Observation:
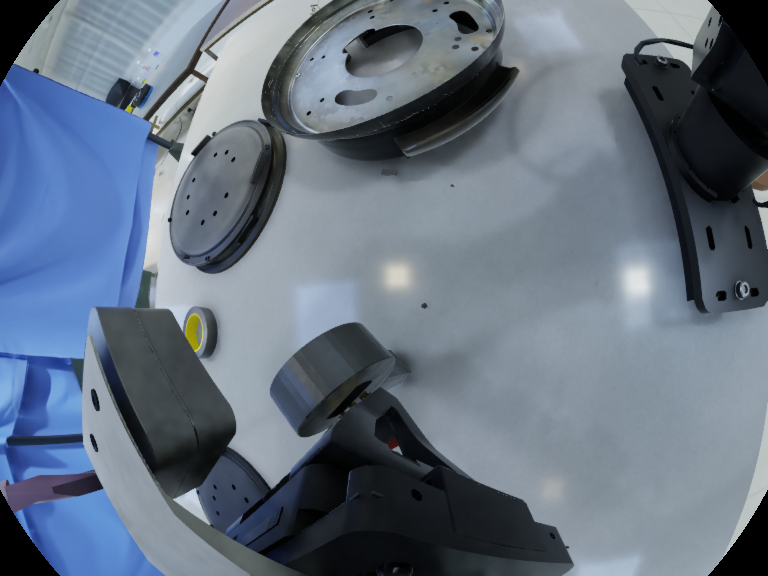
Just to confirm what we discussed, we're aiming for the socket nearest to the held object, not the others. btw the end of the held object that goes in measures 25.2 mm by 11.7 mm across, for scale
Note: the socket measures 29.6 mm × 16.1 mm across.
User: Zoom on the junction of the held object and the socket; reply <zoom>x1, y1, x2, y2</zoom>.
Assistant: <zoom>290, 350, 420, 480</zoom>
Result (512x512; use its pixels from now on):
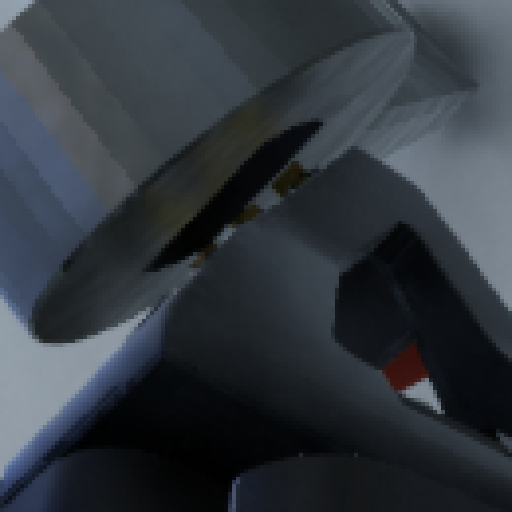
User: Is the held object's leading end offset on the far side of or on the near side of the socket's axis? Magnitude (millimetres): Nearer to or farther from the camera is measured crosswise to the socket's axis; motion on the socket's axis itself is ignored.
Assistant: Can't tell exactly from this view: somewhere between 1.0 mm to the near side and 10.0 mm to the far side. I'd look again from closer, or from another side.
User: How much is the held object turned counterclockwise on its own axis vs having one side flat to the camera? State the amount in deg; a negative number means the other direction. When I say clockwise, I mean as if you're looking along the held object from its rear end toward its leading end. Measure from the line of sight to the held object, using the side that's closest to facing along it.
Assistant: 22
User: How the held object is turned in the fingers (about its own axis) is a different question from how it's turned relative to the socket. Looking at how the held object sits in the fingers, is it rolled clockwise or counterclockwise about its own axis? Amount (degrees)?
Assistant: clockwise, 10 degrees
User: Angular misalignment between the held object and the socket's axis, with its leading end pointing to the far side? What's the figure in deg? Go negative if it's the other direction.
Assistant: -5
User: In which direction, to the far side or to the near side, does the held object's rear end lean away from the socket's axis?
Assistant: far side
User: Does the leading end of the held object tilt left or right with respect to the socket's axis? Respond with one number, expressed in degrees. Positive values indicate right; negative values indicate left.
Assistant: -4
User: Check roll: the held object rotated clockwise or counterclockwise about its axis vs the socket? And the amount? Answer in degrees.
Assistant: clockwise, 9 degrees
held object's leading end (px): (241, 214)
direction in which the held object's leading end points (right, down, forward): [-0.71, -0.64, 0.30]
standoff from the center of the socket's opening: 1.3 mm
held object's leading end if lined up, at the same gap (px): (240, 206)
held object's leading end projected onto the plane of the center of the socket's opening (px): (235, 206)
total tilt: 6 degrees
